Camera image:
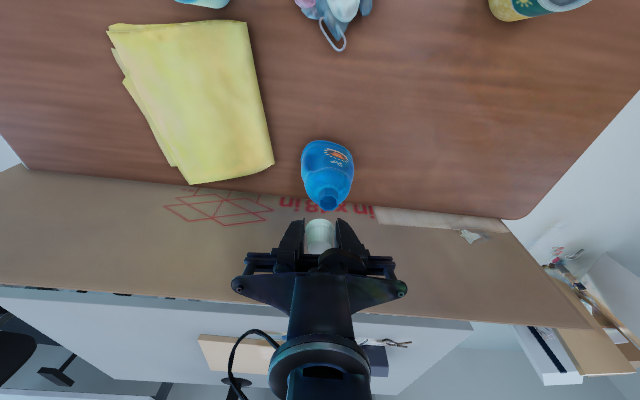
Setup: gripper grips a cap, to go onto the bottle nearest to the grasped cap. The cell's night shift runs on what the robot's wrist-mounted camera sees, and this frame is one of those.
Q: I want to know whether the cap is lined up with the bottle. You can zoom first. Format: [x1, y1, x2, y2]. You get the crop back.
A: [280, 170, 380, 270]
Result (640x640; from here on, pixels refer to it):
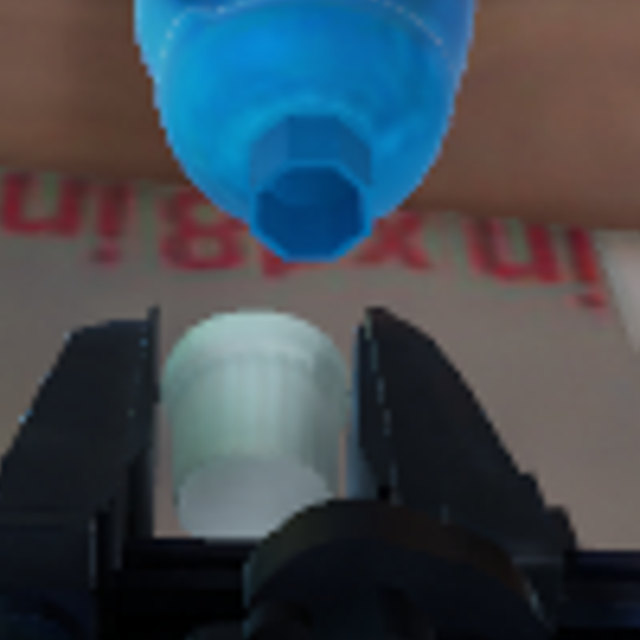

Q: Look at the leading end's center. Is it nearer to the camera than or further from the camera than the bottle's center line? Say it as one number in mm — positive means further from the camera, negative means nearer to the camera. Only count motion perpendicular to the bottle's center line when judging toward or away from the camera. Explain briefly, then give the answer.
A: Leading end at [255, 377], bottle at [311, 212]
Gap along the axis ≈ 28.1 mm
Pushed straight on, it lands at [259, 254]
Its miss has a component of 42.5 px further from the camera
Scale that way ≈ 5.11 px/mm
Offset = 42.5 / 5.11 = 8.3 mm
Answer: 8.3

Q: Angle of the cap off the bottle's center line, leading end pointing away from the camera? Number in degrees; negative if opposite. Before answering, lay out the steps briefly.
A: Leading end at [255, 377]
20 mm back along its center line: [254, 485]
If it were straight, that would be at [252, 485]
The difference has a component of 0.6 px further from the camera
At about 5.37 px/mm, that's 0.6 / 5.37 = 0.1 mm
Its back end leans asin(0.1 / 20) = 0° that way
Answer: 0

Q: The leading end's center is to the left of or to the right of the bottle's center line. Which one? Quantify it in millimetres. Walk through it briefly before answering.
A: Leading end at [255, 377], bottle at [311, 212]
Gap along the axis ≈ 28.1 mm
Pushed straight on, it lands at [259, 254]
Its miss has a component of 51.1 px to the left
Scale that way ≈ 6.4 px/mm
Offset = 51.1 / 6.4 = 8.0 mm
Answer: Left, 8.0 mm
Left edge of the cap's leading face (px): [163, 377]
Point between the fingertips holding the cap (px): [256, 394]
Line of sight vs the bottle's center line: 36 degrees
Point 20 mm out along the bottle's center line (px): [312, 295]
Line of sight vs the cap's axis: 44 degrees
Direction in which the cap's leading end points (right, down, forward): [0.01, -0.58, 0.81]
